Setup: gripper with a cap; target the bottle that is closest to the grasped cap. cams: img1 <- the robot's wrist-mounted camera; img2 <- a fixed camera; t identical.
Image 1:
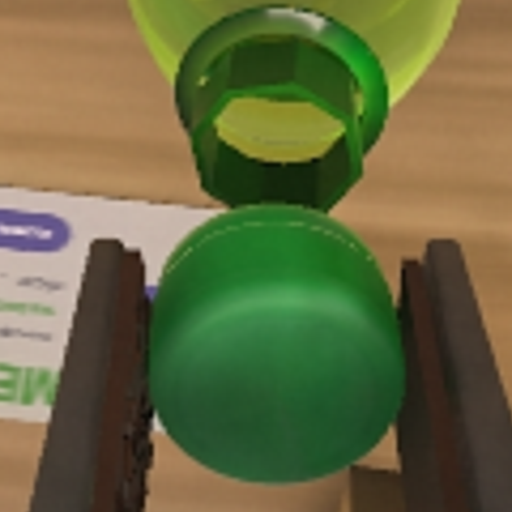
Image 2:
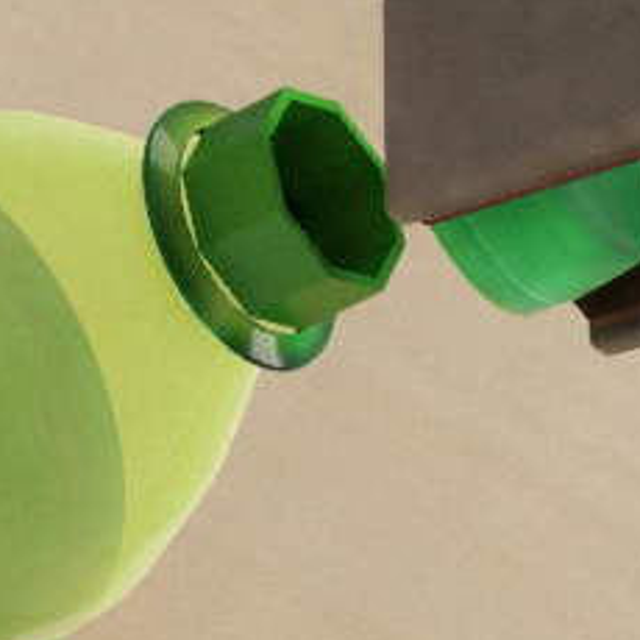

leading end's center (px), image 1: [271, 300]
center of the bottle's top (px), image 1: [275, 156]
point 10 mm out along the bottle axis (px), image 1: [271, 204]
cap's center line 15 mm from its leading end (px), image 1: [276, 392]
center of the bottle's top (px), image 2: [334, 188]
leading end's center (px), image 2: [473, 194]
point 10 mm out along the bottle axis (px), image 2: [404, 152]
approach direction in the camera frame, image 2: [-0.75, 0.39, 0.53]
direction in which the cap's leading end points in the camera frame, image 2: [-0.80, 0.43, 0.42]
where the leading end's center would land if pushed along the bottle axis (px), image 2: [344, 257]
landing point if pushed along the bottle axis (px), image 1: [278, 205]
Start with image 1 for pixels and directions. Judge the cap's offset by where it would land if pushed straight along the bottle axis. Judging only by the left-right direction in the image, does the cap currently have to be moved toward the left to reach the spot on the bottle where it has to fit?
Yes
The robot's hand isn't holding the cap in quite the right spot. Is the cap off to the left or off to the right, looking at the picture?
It's off to the right.
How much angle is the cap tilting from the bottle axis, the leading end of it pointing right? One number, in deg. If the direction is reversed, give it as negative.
-5
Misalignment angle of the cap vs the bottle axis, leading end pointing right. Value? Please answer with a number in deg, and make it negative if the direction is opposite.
-5
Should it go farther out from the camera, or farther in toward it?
Farther in toward the camera, 8.6 mm.
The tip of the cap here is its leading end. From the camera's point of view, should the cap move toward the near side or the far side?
Toward the near side.
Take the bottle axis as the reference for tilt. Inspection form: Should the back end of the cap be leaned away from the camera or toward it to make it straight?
The back end should be leaned 5° away from the camera.
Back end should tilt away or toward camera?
away
